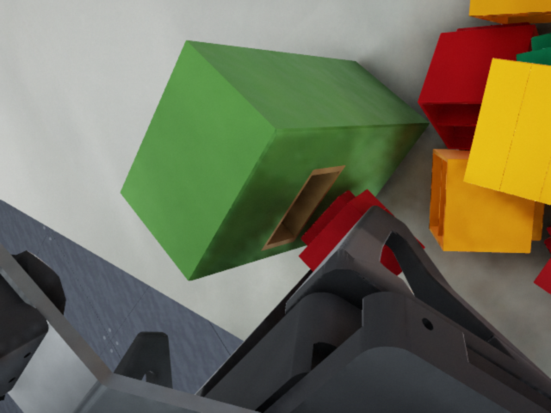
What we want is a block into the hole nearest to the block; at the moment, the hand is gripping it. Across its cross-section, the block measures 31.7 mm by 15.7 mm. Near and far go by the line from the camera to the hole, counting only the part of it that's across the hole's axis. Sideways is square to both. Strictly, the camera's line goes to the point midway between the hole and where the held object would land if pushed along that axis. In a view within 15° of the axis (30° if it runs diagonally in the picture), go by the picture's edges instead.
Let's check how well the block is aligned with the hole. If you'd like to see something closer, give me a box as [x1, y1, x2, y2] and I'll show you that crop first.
[210, 100, 380, 270]
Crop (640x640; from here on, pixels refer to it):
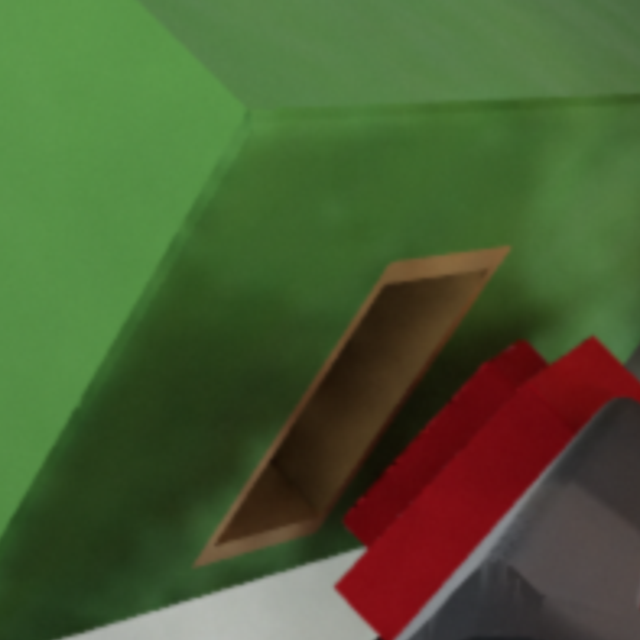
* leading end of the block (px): x=428, y=429
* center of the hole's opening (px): x=350, y=408
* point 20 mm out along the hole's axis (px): x=494, y=560
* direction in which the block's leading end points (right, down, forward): [-0.68, -0.71, 0.17]
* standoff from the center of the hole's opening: 2.9 mm
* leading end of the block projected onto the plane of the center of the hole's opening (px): x=409, y=409

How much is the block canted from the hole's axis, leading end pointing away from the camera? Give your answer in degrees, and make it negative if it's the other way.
-14

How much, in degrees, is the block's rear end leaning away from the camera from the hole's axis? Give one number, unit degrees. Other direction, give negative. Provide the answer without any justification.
14

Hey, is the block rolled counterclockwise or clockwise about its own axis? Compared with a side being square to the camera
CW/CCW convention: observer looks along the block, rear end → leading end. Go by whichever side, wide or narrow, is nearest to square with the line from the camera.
counterclockwise

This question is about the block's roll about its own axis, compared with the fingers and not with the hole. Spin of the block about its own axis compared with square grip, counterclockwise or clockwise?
counterclockwise

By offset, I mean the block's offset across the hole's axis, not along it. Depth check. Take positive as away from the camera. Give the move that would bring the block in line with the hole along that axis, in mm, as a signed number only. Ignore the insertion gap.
-10.9

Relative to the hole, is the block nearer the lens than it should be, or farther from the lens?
Farther

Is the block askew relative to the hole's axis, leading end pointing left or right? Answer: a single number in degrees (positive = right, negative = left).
0
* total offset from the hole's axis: 11.6 mm
